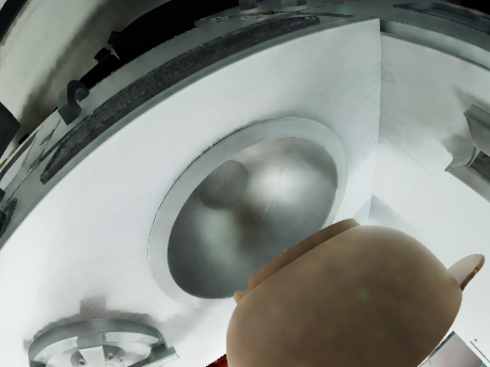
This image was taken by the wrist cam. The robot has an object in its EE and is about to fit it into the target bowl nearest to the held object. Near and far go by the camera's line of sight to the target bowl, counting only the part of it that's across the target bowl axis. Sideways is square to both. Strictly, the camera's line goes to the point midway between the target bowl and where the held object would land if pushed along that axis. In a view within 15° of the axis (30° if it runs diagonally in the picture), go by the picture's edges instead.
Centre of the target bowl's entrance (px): [264, 232]
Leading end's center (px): [296, 261]
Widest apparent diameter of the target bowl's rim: 201 px
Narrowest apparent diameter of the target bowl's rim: 121 px
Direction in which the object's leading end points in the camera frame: [-0.50, -0.79, 0.36]
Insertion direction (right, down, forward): [-0.56, -0.59, 0.58]
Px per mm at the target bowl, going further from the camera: 0.8
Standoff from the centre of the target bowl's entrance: 45.4 mm
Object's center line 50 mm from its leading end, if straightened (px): [363, 333]
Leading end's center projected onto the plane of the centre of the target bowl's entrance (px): [251, 211]
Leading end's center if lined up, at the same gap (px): [305, 278]
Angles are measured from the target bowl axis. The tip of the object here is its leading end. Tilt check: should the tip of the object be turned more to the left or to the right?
left
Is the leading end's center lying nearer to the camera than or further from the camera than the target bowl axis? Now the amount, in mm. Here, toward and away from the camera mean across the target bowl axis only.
Nearer, 27.2 mm
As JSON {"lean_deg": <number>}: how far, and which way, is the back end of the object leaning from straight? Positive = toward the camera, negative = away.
{"lean_deg": -14}
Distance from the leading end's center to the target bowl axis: 27.4 mm
